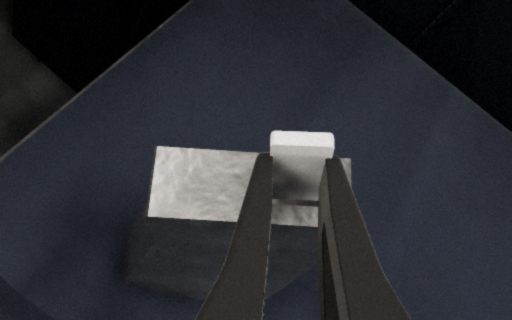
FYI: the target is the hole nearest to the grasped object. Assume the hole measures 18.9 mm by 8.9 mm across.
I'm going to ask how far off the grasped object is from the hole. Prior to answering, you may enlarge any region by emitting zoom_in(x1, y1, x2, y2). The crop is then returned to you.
zoom_in(210, 100, 340, 230)
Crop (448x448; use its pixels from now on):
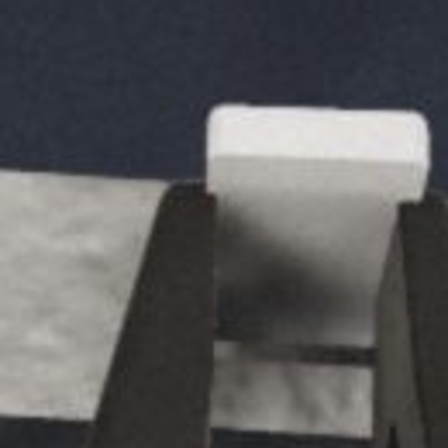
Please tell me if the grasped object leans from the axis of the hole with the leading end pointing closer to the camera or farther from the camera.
Closer
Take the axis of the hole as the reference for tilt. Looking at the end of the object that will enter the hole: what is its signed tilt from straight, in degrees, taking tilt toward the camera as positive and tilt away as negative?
4°
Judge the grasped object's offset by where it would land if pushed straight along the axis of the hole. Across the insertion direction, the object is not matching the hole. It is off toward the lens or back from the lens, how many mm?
Toward the lens, 1.5 mm.
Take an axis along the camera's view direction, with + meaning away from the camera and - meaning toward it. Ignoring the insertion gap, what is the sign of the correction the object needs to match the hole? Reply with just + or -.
+
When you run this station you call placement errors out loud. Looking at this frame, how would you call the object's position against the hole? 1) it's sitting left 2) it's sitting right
2
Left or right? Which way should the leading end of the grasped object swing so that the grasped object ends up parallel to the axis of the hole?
Left
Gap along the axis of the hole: 2.1 mm
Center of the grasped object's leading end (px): (293, 319)
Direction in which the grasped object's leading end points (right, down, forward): [0.00, 0.48, 0.88]
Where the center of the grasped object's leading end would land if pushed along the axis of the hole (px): (290, 329)
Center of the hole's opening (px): (283, 308)
